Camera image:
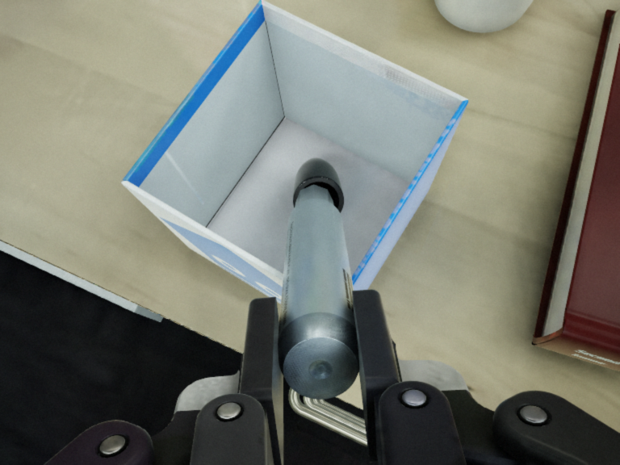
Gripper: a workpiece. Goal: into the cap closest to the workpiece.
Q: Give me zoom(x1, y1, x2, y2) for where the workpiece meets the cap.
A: zoom(270, 140, 380, 250)
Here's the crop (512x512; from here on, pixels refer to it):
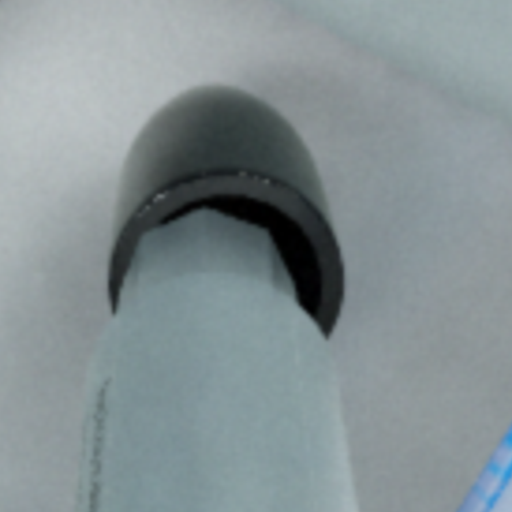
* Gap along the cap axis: 1 mm
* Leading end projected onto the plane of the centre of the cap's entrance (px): (206, 289)
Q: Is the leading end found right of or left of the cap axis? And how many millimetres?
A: 2 mm left
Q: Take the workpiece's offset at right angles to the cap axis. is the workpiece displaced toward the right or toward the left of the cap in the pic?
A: toward the left
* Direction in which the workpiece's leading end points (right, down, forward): [0.00, -0.38, 0.92]
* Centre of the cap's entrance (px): (227, 286)
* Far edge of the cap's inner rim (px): (233, 376)
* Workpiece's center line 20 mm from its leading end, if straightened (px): (211, 365)
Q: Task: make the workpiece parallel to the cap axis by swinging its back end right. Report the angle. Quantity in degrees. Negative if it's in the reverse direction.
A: +1
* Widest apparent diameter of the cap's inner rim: 191 px
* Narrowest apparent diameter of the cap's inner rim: 180 px
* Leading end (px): (207, 291)
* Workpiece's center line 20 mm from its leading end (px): (208, 368)
